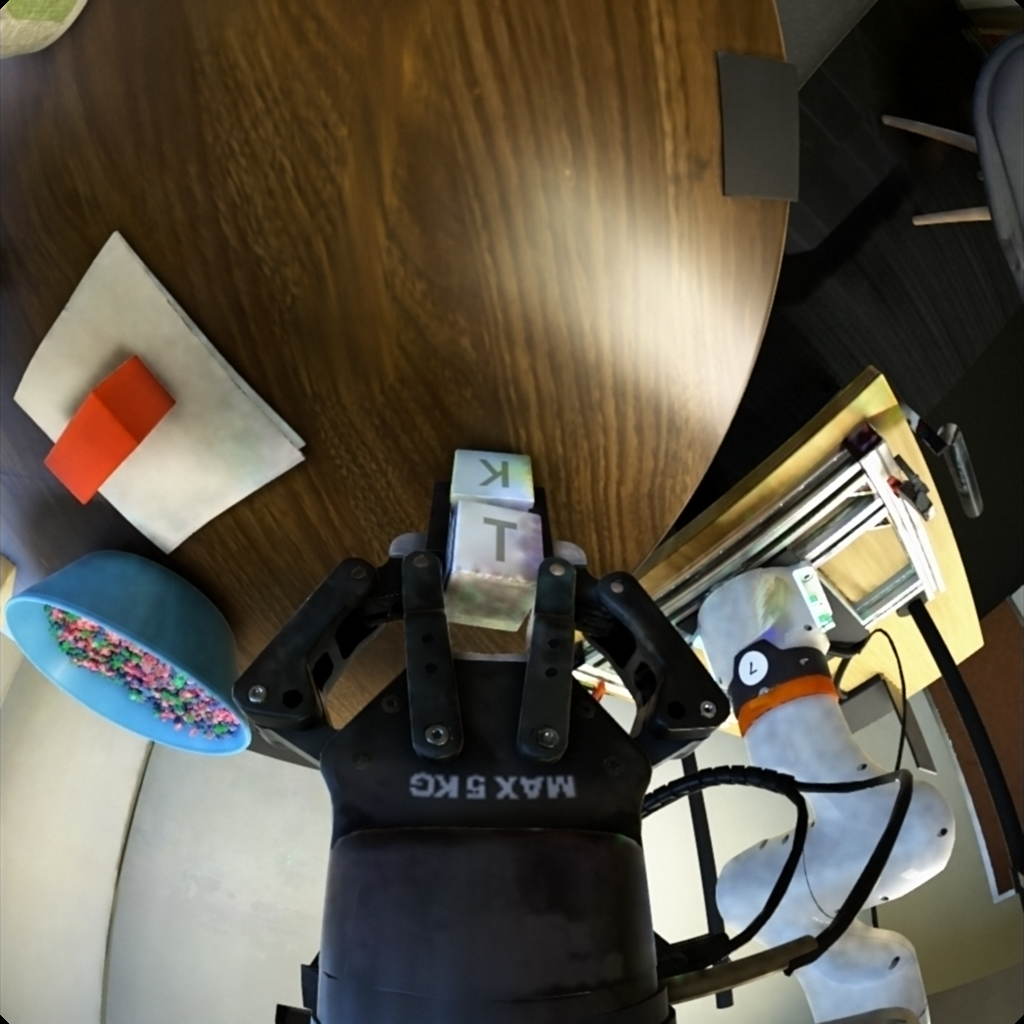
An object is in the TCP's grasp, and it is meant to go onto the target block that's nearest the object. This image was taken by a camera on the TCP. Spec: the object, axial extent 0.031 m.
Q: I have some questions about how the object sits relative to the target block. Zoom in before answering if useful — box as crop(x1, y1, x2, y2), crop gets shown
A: crop(450, 470, 610, 630)
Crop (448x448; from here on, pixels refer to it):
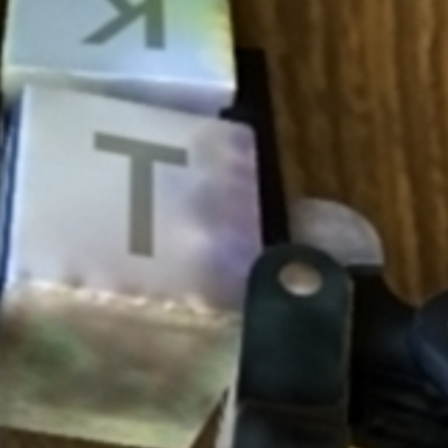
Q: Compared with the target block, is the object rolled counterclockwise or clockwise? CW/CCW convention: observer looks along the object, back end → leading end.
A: clockwise
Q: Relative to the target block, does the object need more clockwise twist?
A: No.
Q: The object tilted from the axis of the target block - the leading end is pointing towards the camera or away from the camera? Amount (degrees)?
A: towards, 4 degrees
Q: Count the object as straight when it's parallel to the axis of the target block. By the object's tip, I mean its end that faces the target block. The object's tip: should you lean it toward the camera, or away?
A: away
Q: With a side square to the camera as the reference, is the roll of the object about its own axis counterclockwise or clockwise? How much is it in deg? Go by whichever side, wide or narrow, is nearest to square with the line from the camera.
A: clockwise, 14 degrees
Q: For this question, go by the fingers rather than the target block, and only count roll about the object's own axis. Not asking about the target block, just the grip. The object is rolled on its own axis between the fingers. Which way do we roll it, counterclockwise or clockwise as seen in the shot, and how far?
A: Counterclockwise, 11°
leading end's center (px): [109, 177]
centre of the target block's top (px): [109, 162]
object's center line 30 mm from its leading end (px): [105, 371]
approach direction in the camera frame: [-0.02, -0.67, 0.75]
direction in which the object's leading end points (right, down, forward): [-0.01, -0.72, 0.70]
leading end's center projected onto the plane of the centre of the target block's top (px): [109, 161]
